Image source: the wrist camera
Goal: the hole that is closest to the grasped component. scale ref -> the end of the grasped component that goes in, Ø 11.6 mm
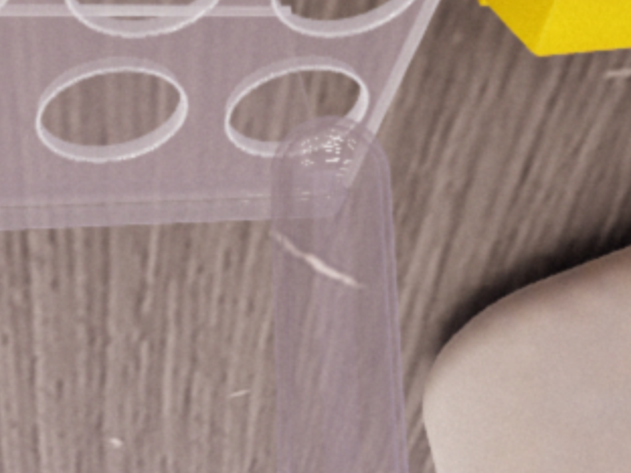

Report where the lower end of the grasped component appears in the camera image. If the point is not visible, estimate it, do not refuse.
(328, 121)

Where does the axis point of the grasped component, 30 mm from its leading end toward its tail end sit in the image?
(341, 420)

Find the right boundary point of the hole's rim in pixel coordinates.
(364, 95)

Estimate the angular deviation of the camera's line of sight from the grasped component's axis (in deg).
66°

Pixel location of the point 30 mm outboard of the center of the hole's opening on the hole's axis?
(369, 378)

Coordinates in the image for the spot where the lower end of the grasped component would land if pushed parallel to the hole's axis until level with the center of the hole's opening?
(321, 98)

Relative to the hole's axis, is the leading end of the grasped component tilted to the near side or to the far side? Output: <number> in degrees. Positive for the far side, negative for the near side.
-10

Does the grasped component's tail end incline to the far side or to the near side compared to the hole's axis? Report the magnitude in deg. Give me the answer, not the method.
far side, 10°

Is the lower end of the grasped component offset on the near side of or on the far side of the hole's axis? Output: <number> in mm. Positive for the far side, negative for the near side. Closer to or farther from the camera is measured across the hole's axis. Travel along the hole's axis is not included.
-1.6

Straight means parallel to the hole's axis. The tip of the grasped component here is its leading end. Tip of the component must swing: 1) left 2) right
1

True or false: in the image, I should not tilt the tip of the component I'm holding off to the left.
False
